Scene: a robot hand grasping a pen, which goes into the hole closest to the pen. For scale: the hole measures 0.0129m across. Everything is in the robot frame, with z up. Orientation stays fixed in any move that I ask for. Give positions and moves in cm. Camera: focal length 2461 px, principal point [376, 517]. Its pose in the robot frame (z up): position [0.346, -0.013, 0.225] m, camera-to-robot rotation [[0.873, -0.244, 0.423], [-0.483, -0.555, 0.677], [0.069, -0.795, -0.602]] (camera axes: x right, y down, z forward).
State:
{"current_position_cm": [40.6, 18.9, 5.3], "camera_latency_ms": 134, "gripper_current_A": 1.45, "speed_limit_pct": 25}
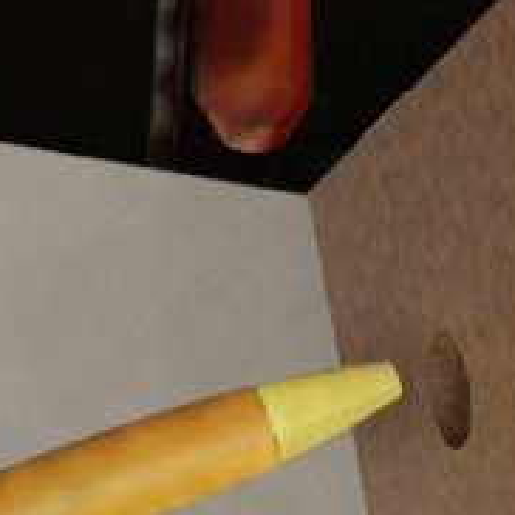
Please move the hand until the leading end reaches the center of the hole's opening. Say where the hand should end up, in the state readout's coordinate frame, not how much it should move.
[40.7, 17.9, 5.7]
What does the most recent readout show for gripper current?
1.45 A
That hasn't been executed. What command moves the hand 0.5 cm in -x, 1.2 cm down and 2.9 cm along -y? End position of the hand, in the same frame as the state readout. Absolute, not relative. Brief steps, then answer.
Now at [40.6, 18.9, 5.3]
Move by [-0.5, -2.9, -1.2]
x: 40.6 - 0.5 = 40.1
y: 18.9 - 2.9 = 16.0
z: 5.3 - 1.2 = 4.1
=> [40.1, 16.0, 4.1]
